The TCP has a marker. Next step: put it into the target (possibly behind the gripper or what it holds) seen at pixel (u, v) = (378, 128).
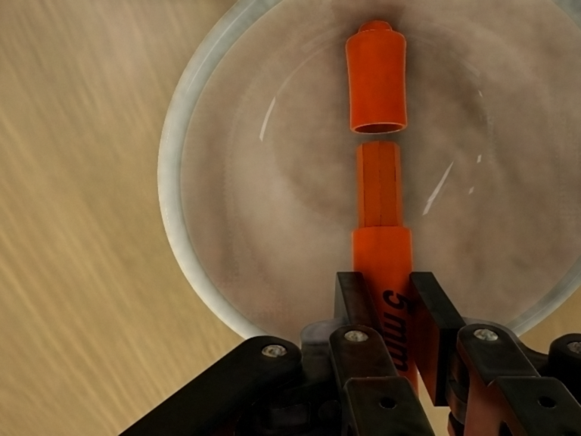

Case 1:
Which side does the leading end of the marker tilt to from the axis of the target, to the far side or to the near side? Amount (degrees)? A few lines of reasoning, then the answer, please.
If it were straight, the marker would be seen about 81° from end-on
It's seen about 71° from end-on
Its tail end leans 81 - 71 = 10° to the near side, so its leading end points to the far side
Answer: far side, 10 deg

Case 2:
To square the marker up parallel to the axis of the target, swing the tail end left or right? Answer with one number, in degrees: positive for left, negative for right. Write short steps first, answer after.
Leading end at [378, 147]
50 mm back along its center line: [383, 307]
If it were straight, that would be at [383, 306]
The difference has a component of 0.1 px left
At about 3.32 px/mm, that's 0.1 / 3.32 = 0.0 mm
Its tail end leans asin(0.0 / 50) = 0° that way
Answer: 0
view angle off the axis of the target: 79 deg
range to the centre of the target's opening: 18.2 cm
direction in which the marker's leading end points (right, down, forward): [0.00, -0.98, 0.22]
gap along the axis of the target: 5.7 mm
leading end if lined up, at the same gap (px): [379, 146]
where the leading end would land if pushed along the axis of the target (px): [377, 130]
